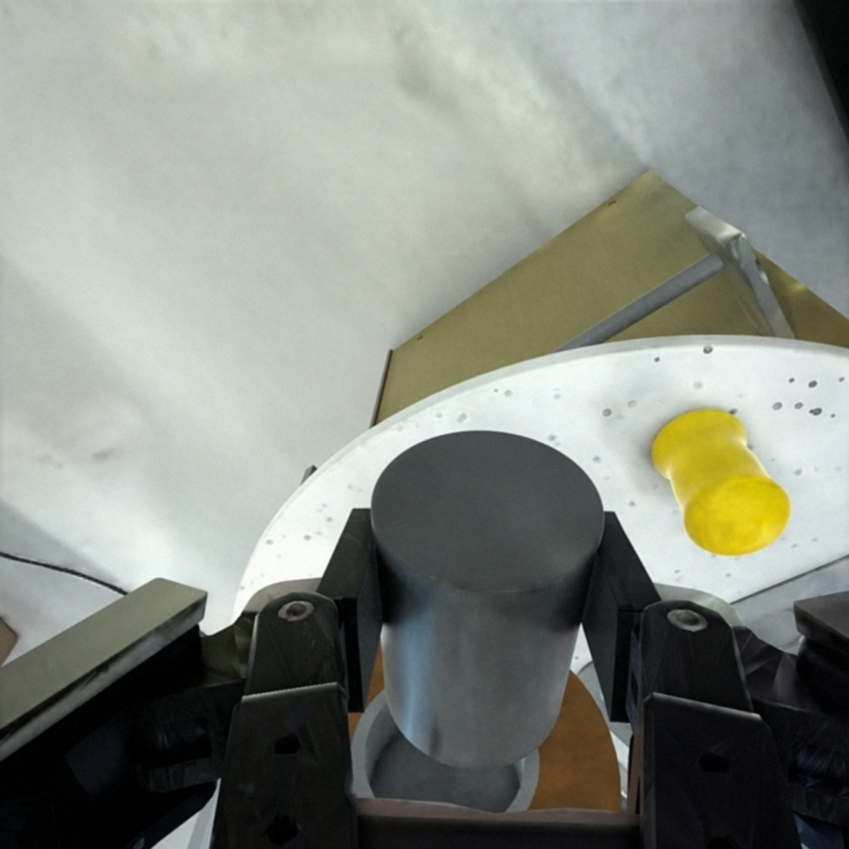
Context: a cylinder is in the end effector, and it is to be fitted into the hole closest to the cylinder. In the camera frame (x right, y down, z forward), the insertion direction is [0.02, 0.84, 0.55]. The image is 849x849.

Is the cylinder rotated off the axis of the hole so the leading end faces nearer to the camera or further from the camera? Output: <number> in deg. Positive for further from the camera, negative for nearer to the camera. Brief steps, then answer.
If it were straight, the cylinder would be seen about 34° from end-on
It's seen about 31° from end-on
Its back end leans 34 - 31 = 3° nearer to the camera, so its leading end points further from the camera
Answer: 3
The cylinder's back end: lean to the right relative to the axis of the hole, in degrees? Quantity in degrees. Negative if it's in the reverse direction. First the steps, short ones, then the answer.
Leading end at (472, 680)
50 mm back along its center line: (482, 539)
If it were straight, that would be at (477, 530)
The difference has a component of 4.7 px to the right
At about 4.99 px/mm, that's 4.7 / 4.99 = 0.9 mm
Its back end leans asin(0.9 / 50) = 1° that way, so its leading end points to the left
Answer: 1
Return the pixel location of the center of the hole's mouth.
(444, 750)
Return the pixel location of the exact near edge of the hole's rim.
(441, 838)
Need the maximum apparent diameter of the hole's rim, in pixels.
161
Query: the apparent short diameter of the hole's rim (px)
157
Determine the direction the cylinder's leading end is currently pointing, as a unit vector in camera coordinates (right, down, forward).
[0.01, 0.81, 0.59]
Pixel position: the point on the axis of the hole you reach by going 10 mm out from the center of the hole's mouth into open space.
(443, 729)
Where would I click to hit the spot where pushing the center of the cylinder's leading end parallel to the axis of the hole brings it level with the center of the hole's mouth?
(470, 753)
